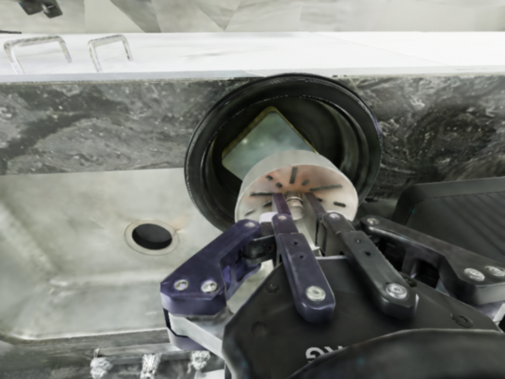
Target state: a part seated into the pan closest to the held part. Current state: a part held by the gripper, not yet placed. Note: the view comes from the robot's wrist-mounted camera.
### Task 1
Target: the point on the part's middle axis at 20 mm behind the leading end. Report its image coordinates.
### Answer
(294, 212)
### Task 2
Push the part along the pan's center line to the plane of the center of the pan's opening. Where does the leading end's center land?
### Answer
(283, 174)
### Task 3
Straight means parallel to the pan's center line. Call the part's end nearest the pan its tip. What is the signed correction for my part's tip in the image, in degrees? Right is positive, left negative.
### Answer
-2°
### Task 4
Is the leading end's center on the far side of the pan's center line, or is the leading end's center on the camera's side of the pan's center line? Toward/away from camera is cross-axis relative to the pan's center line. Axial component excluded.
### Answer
camera's side
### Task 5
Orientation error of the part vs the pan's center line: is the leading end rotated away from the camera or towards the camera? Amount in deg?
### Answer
away, 1 degree
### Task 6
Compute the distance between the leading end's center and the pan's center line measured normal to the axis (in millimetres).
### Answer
9.6 mm
